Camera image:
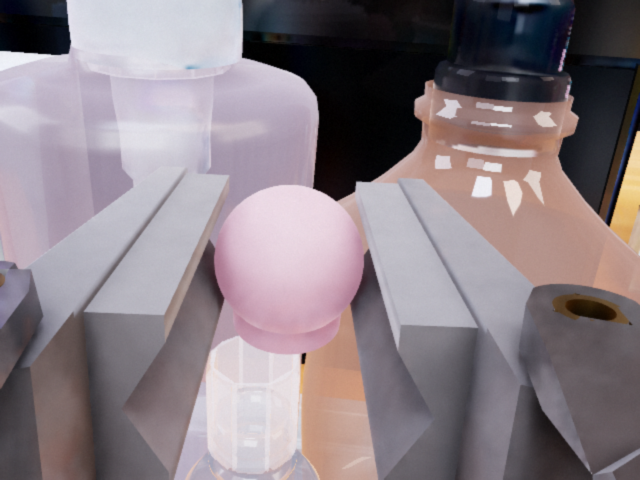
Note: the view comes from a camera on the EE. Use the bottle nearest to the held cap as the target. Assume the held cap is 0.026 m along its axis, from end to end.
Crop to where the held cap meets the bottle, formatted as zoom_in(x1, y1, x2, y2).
zoom_in(140, 140, 480, 480)
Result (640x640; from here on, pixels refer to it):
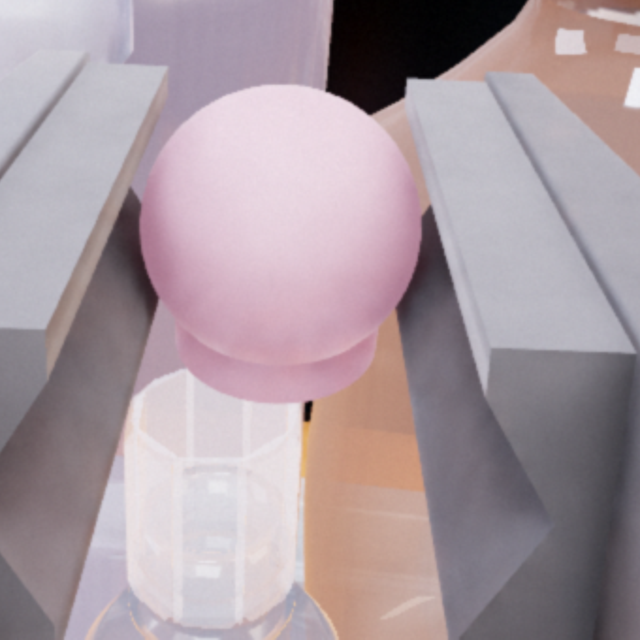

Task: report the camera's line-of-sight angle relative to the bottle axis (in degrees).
54

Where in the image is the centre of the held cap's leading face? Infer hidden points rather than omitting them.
(276, 338)

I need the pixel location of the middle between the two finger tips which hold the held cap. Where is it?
(283, 182)

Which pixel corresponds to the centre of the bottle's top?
(215, 411)

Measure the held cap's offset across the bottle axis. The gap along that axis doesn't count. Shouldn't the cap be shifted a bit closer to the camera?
No

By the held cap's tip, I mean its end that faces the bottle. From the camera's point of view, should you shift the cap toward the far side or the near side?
The far side

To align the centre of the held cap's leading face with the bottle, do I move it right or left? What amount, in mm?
6 mm left

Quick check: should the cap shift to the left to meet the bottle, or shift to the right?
It should shift to the left.

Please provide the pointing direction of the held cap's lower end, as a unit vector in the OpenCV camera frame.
[-0.06, 0.86, 0.51]

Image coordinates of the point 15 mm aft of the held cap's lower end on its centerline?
(282, 206)

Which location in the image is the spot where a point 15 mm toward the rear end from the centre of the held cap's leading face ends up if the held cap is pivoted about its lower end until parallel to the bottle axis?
(281, 199)

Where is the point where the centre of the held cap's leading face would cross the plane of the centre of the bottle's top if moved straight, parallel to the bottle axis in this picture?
(272, 429)

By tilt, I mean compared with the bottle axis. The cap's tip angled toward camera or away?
away
